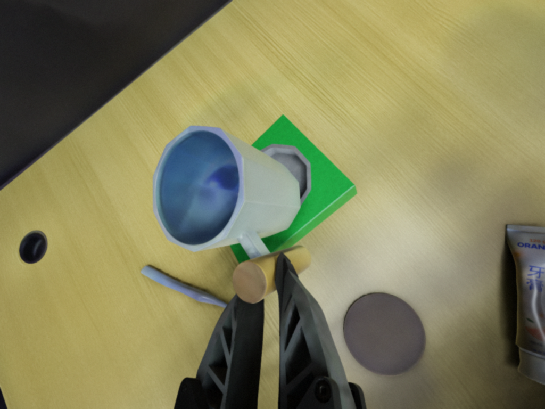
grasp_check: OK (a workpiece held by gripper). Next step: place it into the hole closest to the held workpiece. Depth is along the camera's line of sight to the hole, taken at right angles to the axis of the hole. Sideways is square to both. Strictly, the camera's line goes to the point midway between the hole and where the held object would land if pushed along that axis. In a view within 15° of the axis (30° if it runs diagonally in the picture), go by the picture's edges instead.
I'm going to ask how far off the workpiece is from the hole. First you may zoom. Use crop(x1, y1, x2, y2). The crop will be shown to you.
crop(160, 120, 370, 330)
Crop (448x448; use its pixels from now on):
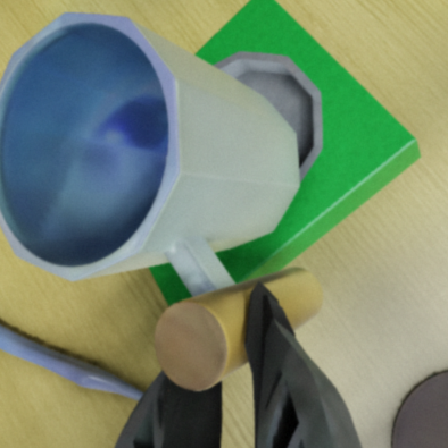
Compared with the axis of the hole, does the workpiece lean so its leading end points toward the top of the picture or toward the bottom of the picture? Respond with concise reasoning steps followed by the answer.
Leading end at (226, 168)
50 mm back along its center line: (169, 159)
If it were straight, that would be at (172, 139)
The difference has a component of 18.4 px toward the bottom of the picture
At about 2.41 px/mm, that's 18.4 / 2.41 = 7.6 mm
Its tail end leans asin(7.6 / 50) = 9° that way, so its leading end points toward the top of the picture
Answer: up
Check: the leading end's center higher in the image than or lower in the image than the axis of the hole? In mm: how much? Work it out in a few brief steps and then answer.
Leading end at (226, 168), hole at (237, 132)
Gap along the axis ≈ 8.7 mm
Pushed straight in, it lands at (234, 172)
Its miss has a component of 35.7 px toward the bottom of the picture
Scale that way ≈ 1.86 px/mm
Offset = 35.7 / 1.86 = 19.2 mm
Answer: lower, 19.2 mm
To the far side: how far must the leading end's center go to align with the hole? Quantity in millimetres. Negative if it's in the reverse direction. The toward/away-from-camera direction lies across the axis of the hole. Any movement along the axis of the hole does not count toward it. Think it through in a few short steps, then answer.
Leading end at (226, 168), hole at (237, 132)
Gap along the axis ≈ 8.7 mm
Pushed straight in, it lands at (234, 172)
Its miss has a component of 18.8 px to the near side
Scale that way ≈ 1.6 px/mm
Offset = 18.8 / 1.6 = 11.8 mm
Answer: 11.8
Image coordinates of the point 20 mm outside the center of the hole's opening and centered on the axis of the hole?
(220, 119)
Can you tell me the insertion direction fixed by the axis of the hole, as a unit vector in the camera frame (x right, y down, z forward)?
[0.42, 0.22, 0.88]
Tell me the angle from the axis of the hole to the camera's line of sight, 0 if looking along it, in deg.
32 degrees
